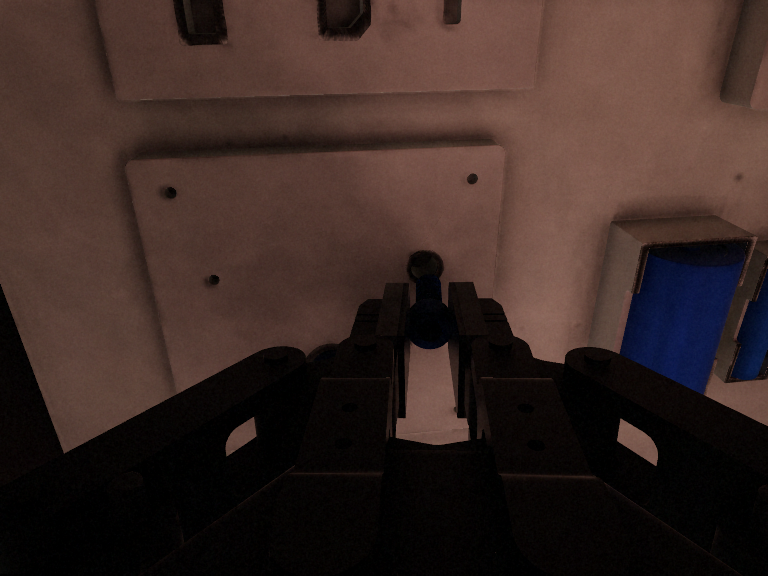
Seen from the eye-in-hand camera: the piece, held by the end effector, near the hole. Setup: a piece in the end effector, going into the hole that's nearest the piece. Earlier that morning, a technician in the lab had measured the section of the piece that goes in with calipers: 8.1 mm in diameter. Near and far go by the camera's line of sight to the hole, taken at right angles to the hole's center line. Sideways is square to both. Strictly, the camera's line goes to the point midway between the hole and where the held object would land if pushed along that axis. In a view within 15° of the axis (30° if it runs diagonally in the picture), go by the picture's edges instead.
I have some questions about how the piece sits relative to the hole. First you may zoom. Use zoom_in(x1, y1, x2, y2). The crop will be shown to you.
zoom_in(390, 240, 510, 360)
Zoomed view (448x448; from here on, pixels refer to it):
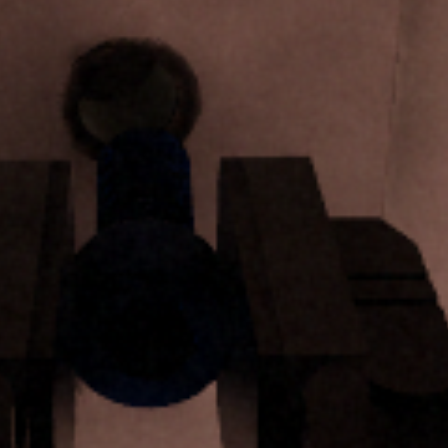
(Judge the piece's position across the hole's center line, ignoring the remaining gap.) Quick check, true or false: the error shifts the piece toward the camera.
False
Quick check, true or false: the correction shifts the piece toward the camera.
True
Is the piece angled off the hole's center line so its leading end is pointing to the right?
Yes
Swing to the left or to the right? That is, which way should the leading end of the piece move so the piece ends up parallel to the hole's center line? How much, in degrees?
Left, 10 degrees
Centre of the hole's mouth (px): (129, 103)
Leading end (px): (143, 165)
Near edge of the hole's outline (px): (110, 61)
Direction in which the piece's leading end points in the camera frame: [0.06, -0.48, 0.88]
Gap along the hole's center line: 4 mm
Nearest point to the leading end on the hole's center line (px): (138, 123)
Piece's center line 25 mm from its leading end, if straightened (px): (206, 311)
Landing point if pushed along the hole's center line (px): (134, 144)
